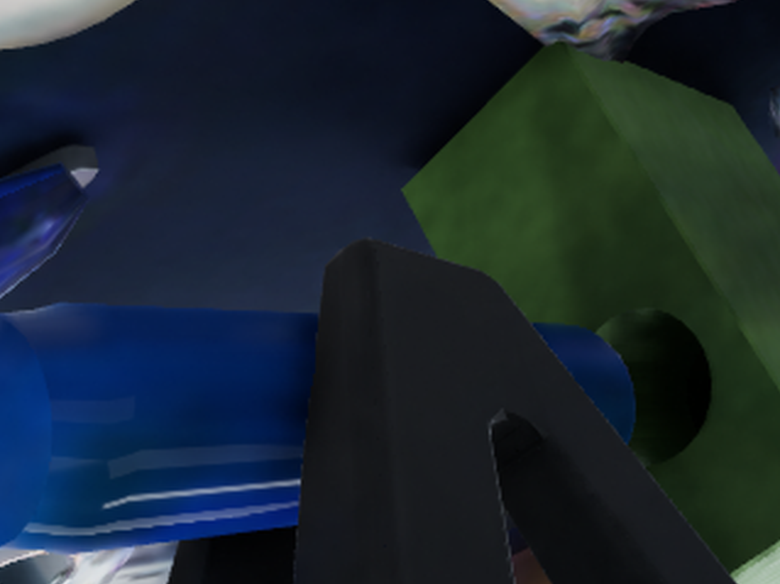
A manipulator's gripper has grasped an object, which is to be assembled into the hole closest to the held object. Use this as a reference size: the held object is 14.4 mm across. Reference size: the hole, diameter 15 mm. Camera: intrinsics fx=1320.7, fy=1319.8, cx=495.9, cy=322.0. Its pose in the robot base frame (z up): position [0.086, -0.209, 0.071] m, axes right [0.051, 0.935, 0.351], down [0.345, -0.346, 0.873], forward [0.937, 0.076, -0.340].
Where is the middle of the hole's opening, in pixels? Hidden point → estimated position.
(641, 386)
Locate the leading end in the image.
(574, 405)
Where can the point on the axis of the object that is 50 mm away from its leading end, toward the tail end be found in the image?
(83, 428)
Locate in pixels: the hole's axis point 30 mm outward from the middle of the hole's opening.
(440, 376)
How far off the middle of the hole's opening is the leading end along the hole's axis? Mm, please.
12.5 mm
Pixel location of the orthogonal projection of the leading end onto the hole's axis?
(567, 383)
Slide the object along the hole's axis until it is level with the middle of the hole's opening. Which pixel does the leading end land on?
(648, 407)
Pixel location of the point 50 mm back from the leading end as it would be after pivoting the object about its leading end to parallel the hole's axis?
(89, 392)
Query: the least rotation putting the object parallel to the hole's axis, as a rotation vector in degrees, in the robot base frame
[1, -1, -2]
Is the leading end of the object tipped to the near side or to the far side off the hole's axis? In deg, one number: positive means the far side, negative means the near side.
-0.5
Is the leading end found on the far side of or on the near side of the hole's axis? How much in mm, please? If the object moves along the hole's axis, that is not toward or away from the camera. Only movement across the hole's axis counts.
near side, 0.9 mm
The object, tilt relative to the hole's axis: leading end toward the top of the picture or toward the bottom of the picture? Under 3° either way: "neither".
neither
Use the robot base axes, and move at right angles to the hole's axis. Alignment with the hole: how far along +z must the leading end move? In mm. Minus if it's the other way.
-2.1
